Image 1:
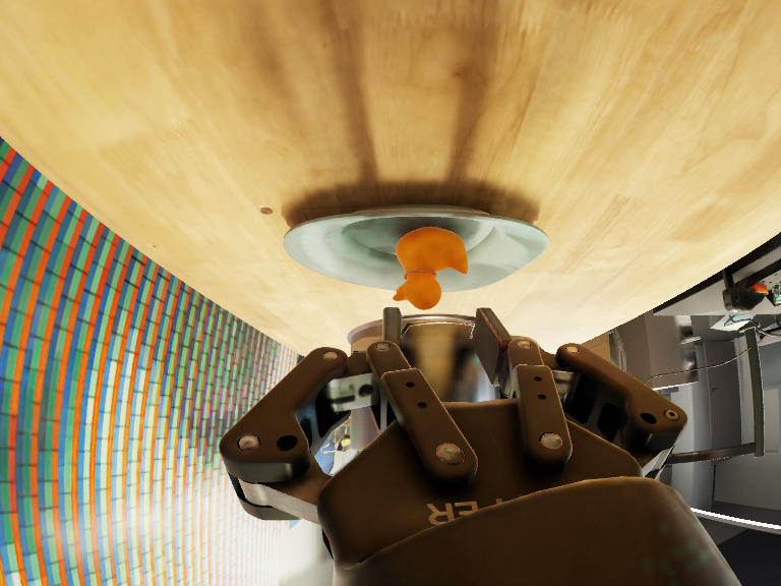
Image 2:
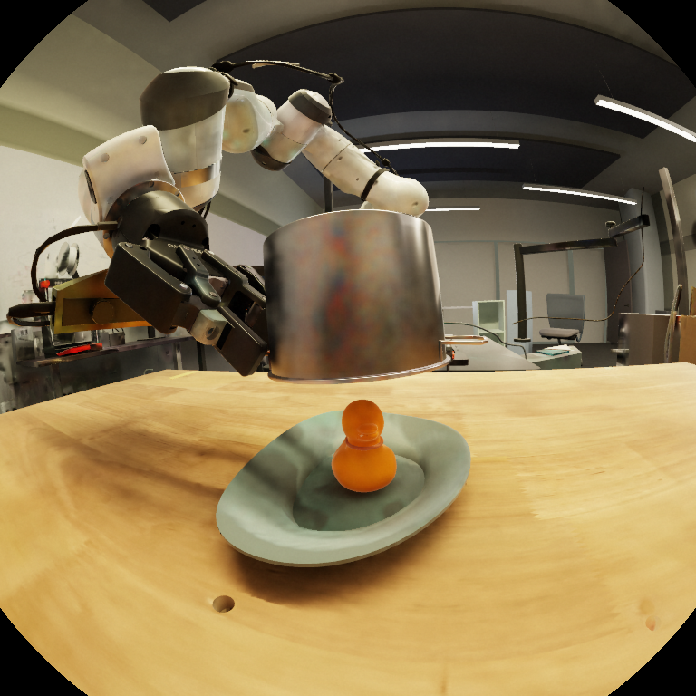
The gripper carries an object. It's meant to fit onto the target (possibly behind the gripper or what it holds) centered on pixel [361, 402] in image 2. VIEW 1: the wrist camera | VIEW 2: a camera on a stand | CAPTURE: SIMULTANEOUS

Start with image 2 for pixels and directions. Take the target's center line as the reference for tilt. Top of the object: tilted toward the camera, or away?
Away

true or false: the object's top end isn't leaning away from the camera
false

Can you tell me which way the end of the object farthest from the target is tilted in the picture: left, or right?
Left

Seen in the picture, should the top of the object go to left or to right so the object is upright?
right
